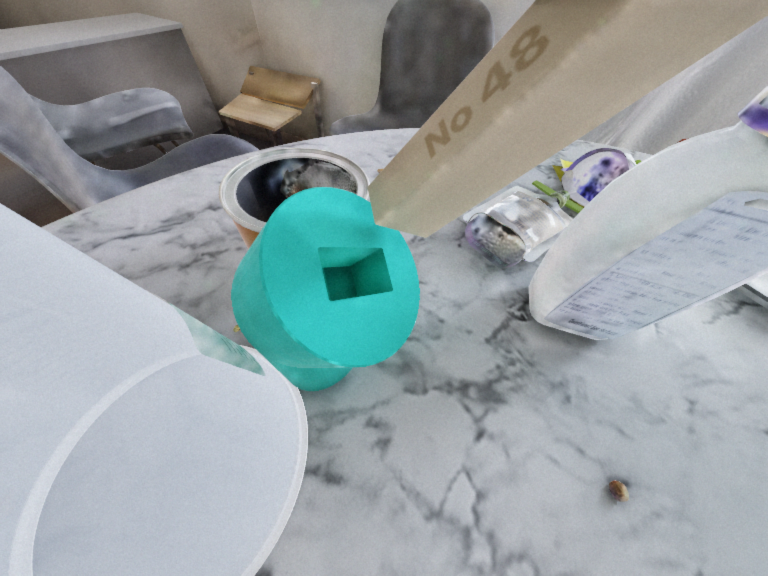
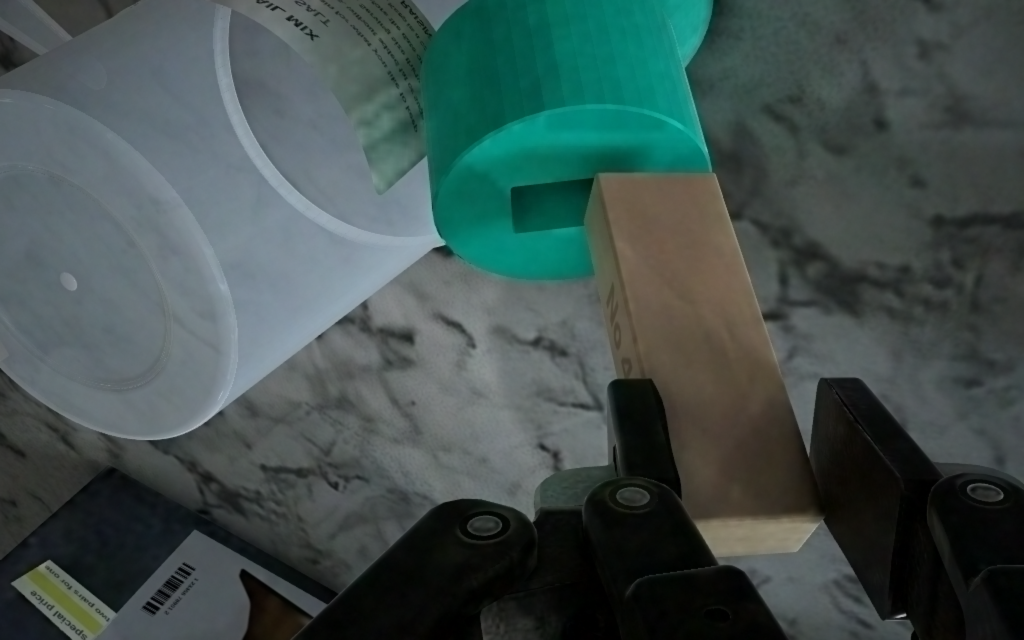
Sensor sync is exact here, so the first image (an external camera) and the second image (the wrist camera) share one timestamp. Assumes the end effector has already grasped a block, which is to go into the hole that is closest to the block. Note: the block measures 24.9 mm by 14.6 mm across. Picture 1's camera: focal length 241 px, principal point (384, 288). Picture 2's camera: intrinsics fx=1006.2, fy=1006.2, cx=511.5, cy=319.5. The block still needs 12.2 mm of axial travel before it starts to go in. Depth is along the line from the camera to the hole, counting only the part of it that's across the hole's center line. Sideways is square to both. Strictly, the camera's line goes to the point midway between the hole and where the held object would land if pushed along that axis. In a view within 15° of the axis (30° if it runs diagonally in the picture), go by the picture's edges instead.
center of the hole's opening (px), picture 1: (359, 271)
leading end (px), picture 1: (398, 214)
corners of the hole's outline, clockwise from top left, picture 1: (317, 247), (382, 247), (393, 291), (329, 301)
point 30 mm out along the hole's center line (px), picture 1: (426, 236)
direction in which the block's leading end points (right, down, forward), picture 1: [-0.62, 0.34, 0.71]
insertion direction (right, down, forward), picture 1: [-0.64, 0.24, 0.72]
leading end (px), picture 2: (647, 196)
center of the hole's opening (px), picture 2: (573, 204)
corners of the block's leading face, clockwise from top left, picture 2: (594, 170), (715, 170), (697, 219), (582, 221)
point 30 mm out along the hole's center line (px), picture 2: (594, 318)
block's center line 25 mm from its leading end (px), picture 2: (673, 292)
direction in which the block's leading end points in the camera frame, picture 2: [-0.12, -0.80, 0.59]
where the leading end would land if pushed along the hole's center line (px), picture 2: (637, 150)
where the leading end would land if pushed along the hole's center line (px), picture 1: (376, 229)
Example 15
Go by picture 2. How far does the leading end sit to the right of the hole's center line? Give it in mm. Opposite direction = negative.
+15.9
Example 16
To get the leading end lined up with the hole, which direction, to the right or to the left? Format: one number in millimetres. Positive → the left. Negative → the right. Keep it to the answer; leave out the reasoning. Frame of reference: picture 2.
+15.9
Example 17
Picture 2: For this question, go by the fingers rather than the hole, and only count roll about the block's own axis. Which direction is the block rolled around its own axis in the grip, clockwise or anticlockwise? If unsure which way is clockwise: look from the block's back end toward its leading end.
clockwise
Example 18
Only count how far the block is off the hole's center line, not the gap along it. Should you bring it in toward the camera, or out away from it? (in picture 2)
Out away from it
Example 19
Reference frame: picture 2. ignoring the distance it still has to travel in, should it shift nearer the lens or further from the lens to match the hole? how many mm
further from the lens, 13.8 mm
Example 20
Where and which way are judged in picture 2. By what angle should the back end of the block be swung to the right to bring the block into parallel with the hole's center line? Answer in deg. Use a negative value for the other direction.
-1
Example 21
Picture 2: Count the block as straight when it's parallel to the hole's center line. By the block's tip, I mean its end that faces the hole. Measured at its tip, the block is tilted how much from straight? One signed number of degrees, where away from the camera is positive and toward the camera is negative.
+5°
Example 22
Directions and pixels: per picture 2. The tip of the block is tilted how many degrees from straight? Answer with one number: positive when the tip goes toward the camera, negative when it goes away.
-5°
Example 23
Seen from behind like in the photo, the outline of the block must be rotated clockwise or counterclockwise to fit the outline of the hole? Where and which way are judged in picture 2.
counterclockwise
